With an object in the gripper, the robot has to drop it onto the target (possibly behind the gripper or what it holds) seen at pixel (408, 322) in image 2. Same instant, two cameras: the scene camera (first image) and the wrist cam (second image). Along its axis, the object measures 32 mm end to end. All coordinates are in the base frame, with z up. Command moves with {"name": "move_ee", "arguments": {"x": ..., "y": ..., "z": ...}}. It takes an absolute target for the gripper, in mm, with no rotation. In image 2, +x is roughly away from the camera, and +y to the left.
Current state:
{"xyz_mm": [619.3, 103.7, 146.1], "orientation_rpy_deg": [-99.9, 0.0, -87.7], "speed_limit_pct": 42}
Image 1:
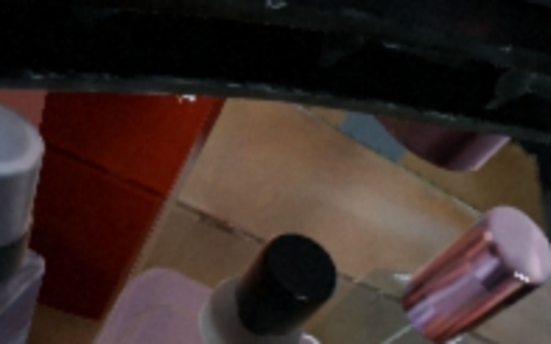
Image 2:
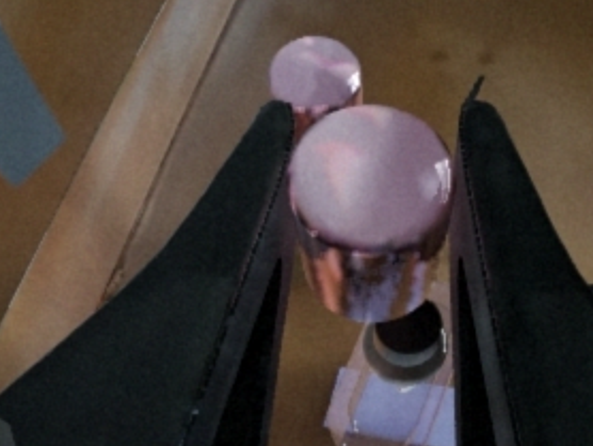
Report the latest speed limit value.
42%

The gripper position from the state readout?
[619.3, 103.7, 146.1]

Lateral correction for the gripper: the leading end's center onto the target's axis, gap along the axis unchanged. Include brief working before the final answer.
Now at [619.3, 103.7, 146.1]
Move by [-1.5, -6.2, 0.0]
x: 619.3 - 1.5 = 617.8
y: 103.7 - 6.2 = 97.5
z: 146.1 + 0.0 = 146.1
=> {"name": "move_ee", "arguments": {"x": 617.8, "y": 97.5, "z": 146.1}}

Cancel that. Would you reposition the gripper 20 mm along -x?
{"name": "move_ee", "arguments": {"x": 599.3, "y": 103.7, "z": 146.1}}
